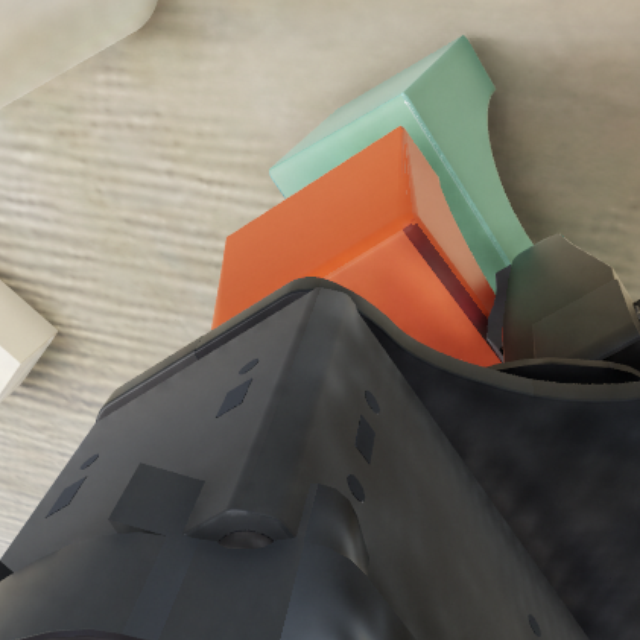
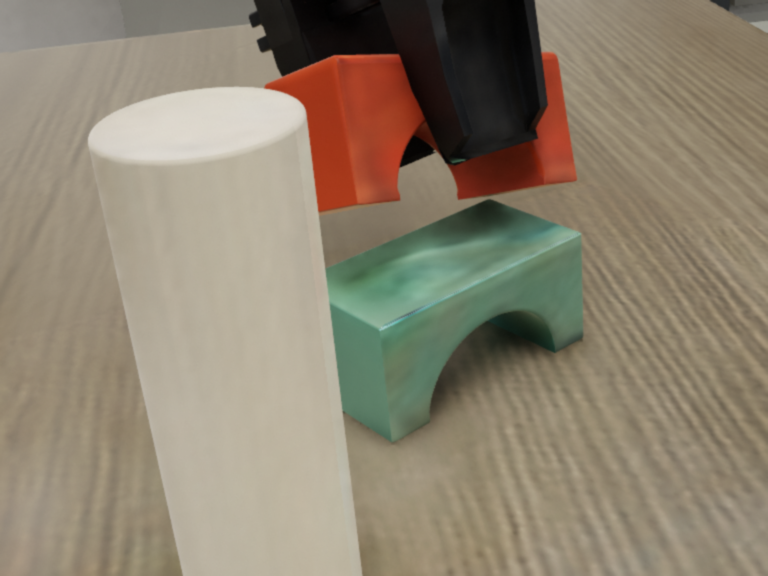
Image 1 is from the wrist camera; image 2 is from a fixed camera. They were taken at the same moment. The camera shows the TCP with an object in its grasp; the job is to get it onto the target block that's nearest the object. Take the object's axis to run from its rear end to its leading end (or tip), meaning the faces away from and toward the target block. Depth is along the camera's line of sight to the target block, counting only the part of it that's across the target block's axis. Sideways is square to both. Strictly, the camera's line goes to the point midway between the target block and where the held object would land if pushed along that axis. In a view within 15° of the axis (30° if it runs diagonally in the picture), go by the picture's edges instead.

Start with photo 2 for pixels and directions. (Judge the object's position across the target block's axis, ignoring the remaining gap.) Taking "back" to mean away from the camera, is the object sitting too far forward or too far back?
too far back
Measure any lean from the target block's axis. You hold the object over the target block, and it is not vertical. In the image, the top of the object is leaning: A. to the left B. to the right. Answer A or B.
A
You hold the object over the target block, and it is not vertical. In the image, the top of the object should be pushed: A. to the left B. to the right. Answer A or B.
B
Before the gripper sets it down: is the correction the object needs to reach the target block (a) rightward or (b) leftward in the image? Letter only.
a
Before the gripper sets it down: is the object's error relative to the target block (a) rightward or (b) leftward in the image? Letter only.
b
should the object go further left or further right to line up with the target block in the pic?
further right
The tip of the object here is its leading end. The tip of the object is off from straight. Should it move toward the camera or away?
away
